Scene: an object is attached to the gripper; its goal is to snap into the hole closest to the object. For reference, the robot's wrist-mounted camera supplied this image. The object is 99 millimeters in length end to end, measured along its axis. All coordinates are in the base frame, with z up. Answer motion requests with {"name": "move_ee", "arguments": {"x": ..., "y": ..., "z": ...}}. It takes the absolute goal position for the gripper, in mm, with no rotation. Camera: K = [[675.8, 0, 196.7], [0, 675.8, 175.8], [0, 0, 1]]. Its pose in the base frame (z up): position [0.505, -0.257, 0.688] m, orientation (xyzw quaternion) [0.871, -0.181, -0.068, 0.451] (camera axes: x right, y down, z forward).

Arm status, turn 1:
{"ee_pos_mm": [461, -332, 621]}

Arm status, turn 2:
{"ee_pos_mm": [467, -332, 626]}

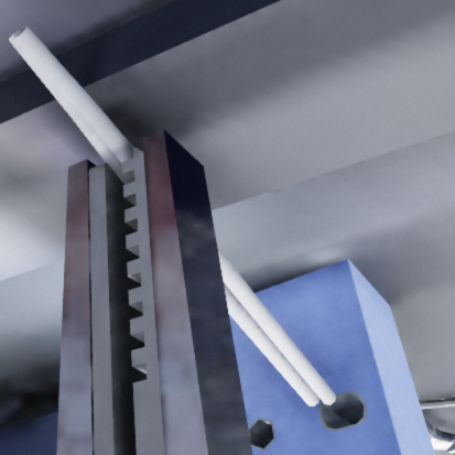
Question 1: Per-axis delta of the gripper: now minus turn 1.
[6, 0, 5]
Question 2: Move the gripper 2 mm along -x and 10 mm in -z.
{"name": "move_ee", "arguments": {"x": 465, "y": -332, "z": 616}}
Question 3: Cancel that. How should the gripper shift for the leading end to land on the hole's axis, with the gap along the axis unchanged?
{"name": "move_ee", "arguments": {"x": 468, "y": -332, "z": 627}}
